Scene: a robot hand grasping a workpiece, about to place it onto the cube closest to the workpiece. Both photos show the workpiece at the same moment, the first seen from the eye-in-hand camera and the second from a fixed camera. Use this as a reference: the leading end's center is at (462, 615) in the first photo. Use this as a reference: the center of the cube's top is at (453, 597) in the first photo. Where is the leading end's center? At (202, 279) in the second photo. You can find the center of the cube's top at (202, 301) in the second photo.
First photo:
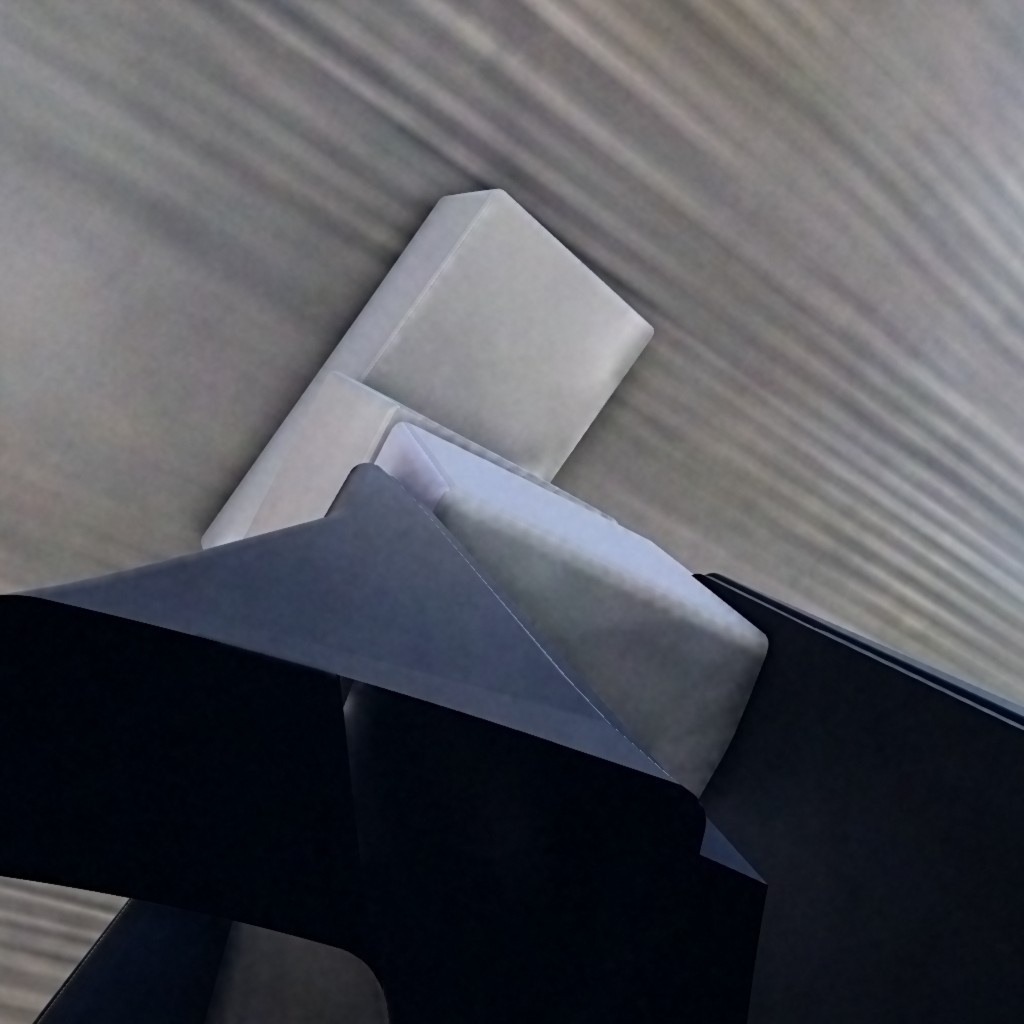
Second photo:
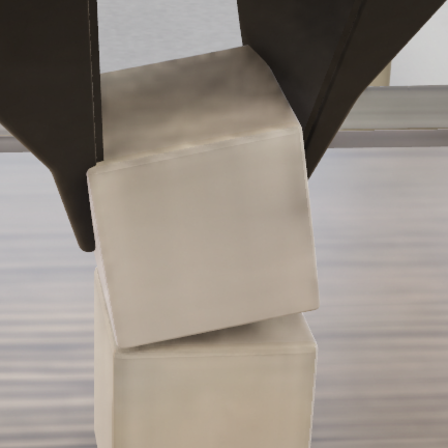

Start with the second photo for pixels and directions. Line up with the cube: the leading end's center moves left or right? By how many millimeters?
0 mm
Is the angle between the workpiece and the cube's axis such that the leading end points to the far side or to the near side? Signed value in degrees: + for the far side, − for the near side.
5
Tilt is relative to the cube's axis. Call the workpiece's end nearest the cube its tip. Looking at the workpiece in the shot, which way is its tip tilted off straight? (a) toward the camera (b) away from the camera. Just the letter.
b
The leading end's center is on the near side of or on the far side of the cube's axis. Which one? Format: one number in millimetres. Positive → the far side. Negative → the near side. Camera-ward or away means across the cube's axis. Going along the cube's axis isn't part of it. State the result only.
-1
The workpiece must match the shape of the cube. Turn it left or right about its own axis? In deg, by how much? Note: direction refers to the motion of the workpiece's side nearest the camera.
2° left
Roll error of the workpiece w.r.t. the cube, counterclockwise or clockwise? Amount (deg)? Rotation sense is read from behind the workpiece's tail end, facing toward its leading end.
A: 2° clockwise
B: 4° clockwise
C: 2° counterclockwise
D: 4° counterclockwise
C
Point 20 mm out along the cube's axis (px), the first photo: (530, 676)
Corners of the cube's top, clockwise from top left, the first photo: (398, 402), (631, 526), (500, 766), (253, 677)
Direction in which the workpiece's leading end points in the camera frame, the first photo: [-0.21, -0.24, 0.95]
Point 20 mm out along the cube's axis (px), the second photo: (207, 175)
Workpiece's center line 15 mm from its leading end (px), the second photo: (190, 188)
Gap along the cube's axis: 4 mm
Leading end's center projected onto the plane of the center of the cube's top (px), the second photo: (201, 302)
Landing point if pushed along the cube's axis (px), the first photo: (450, 601)
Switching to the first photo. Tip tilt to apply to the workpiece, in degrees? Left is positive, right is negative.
+10°
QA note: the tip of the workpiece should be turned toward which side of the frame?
Left
